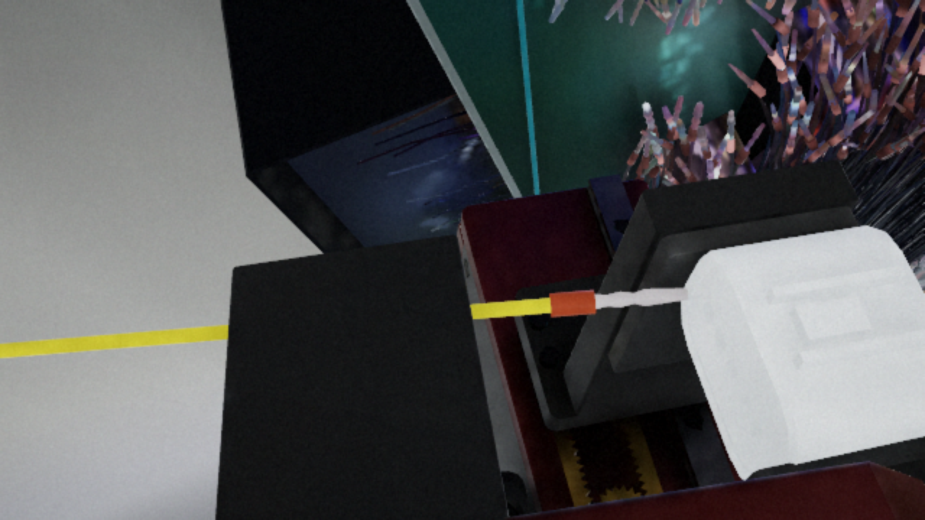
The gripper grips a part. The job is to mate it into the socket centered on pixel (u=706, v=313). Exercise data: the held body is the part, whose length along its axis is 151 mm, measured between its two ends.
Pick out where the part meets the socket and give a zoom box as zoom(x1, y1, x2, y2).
zoom(480, 130, 760, 410)
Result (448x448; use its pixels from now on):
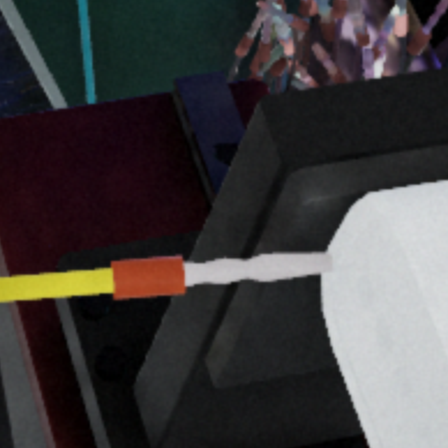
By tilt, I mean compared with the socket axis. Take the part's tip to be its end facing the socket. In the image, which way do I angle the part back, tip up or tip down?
Tip up
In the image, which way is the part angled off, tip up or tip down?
Tip down
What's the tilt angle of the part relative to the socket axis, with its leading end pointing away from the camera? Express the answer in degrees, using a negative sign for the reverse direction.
-12
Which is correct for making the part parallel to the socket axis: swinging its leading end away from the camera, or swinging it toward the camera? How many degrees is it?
away, 12 degrees
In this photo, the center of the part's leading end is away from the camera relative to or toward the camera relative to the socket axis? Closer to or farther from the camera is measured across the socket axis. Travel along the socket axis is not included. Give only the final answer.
away
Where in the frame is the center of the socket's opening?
(362, 293)
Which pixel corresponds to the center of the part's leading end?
(331, 262)
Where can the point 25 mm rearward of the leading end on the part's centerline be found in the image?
(22, 288)
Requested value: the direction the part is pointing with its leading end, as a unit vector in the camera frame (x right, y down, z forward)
[1.00, -0.08, -0.03]
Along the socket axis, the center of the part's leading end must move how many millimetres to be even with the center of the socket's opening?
1.5 mm
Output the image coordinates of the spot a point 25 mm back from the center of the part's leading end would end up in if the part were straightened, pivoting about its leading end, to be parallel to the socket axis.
(32, 313)
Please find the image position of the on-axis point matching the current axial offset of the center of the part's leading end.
(345, 296)
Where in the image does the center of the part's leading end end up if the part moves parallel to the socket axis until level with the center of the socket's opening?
(347, 259)
